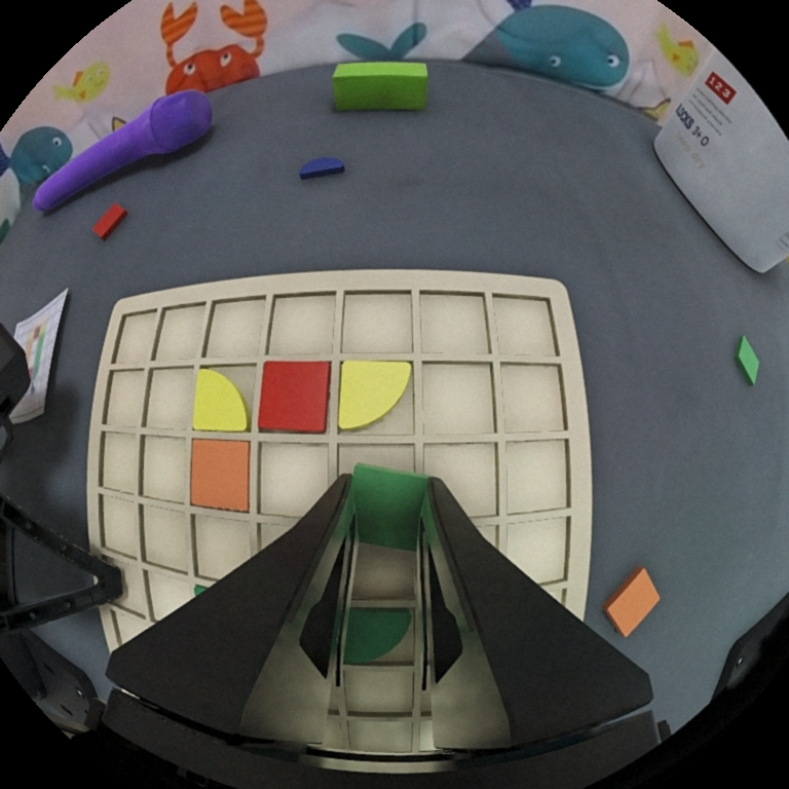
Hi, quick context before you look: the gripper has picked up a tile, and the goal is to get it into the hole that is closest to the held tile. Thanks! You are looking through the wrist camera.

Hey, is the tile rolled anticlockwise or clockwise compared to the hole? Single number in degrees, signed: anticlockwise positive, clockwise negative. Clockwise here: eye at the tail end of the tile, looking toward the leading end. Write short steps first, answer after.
Across its leading end, its midline runs from (349, 498) to (426, 512)
Matched to the hole, that would run from (349, 505) to (427, 505)
So it's rolled about 11° clockwise
Answer: -11
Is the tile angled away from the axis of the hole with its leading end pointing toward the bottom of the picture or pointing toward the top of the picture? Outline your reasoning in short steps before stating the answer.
Leading end at (388, 506)
10 mm back along its center line: (387, 516)
If it were straight, that would be at (388, 510)
The difference has a component of 6.7 px toward the bottom of the picture
At about 3.32 px/mm, that's 6.7 / 3.32 = 2.0 mm
Its tail end leans asin(2.0 / 10) = 12° that way, so its leading end points toward the top of the picture
Answer: Up
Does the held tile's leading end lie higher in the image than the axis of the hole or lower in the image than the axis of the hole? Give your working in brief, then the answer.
Leading end at (388, 506), hole at (375, 482)
Gap along the axis ≈ 5.3 mm
Pushed straight in, it lands at (388, 504)
Its miss has a component of 21.5 px toward the bottom of the picture
Scale that way ≈ 2.91 px/mm
Offset = 21.5 / 2.91 = 7.4 mm
Answer: Lower
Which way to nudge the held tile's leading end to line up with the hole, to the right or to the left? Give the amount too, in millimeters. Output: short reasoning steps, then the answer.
Leading end at (388, 506), hole at (375, 482)
Gap along the axis ≈ 5.3 mm
Pushed straight in, it lands at (388, 504)
Its miss has a component of 12.7 px to the right
Scale that way ≈ 2.96 px/mm
Offset = 12.7 / 2.96 = 4.3 mm
Answer: 4.3 mm left
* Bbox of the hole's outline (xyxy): [337, 443, 415, 520]
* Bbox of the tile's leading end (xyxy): [344, 461, 434, 546]
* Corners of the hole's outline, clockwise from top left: (337, 443), (414, 443), (415, 520), (337, 520)
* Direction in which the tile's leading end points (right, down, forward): [0.00, 0.02, 1.00]
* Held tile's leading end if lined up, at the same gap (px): (375, 483)
